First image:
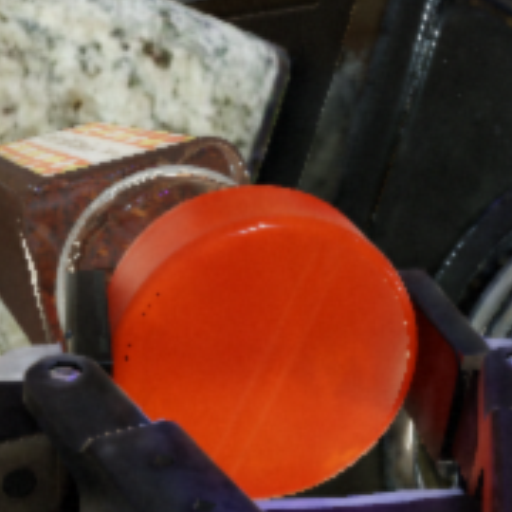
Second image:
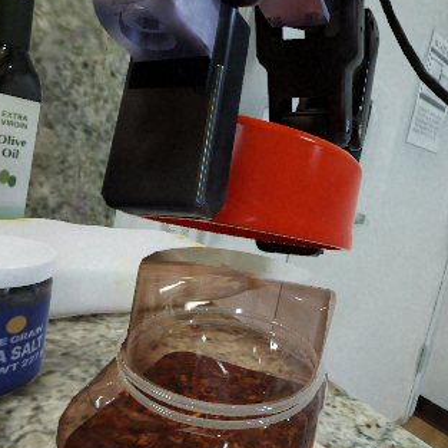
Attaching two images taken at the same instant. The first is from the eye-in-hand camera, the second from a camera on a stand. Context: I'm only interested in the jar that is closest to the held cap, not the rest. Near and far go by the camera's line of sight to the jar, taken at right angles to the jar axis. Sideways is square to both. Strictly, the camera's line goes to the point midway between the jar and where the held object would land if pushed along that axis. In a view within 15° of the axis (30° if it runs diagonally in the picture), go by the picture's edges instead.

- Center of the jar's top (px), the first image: (209, 306)
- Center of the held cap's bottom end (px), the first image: (245, 323)
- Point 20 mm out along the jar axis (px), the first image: (251, 331)
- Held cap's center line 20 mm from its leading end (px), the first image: (267, 368)
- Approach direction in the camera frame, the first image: [-0.28, -0.12, 0.95]
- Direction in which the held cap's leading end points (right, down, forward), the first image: [-0.06, -0.26, 0.96]
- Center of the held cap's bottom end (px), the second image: (241, 235)
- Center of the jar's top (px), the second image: (243, 275)
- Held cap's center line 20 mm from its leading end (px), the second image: (256, 159)
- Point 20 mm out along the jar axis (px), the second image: (258, 201)
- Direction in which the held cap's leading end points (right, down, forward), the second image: [-0.16, 0.98, -0.12]
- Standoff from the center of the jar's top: 11 mm
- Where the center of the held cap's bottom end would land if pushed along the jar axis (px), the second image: (233, 276)
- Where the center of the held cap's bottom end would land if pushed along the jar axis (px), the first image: (223, 310)
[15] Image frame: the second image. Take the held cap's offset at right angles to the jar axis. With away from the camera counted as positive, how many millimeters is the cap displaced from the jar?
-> -2 mm
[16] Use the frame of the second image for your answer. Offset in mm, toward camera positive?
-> 2 mm
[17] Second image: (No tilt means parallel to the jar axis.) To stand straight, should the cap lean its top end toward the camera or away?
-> toward
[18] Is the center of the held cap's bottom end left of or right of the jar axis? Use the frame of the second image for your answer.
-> Left
